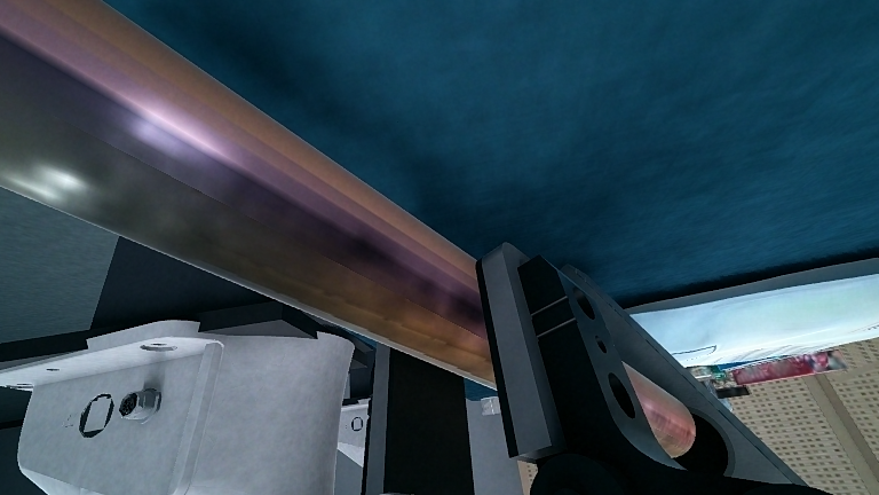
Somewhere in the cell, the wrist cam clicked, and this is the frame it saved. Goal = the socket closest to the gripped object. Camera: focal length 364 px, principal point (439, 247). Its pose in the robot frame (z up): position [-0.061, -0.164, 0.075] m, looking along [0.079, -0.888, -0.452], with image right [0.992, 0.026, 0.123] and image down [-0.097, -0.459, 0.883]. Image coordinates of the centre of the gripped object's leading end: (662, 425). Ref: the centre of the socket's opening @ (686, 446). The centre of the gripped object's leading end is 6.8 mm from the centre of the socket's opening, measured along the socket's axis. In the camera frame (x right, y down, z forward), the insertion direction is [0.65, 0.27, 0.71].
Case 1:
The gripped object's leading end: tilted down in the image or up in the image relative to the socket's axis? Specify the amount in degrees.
Down, 14°
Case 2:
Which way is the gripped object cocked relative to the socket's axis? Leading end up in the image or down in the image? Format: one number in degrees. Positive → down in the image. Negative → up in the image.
14
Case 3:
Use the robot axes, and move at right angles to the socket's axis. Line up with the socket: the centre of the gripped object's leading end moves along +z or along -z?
+z
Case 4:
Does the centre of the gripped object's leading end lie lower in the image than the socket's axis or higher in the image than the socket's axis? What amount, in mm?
Higher, 8 mm
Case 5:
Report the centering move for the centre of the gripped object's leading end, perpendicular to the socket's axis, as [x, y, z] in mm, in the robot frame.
[3.2, 3.0, 8.6]
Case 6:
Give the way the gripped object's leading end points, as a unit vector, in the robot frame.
[0.69, -0.68, 0.25]
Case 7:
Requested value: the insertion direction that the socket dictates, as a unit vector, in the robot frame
[0.68, -0.73, 0.00]
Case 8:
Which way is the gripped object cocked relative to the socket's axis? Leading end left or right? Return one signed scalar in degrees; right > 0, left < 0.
5
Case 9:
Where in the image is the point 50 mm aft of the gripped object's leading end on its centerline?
(606, 394)
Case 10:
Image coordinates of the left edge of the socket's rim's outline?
(650, 443)
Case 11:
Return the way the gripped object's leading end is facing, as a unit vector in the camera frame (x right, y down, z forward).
[0.70, 0.47, 0.54]
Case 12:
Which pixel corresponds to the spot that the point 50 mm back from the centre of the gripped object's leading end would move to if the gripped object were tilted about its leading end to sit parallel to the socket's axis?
(626, 437)
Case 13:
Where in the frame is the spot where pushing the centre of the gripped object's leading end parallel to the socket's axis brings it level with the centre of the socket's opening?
(666, 423)
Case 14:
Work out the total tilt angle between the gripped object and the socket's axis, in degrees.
15°
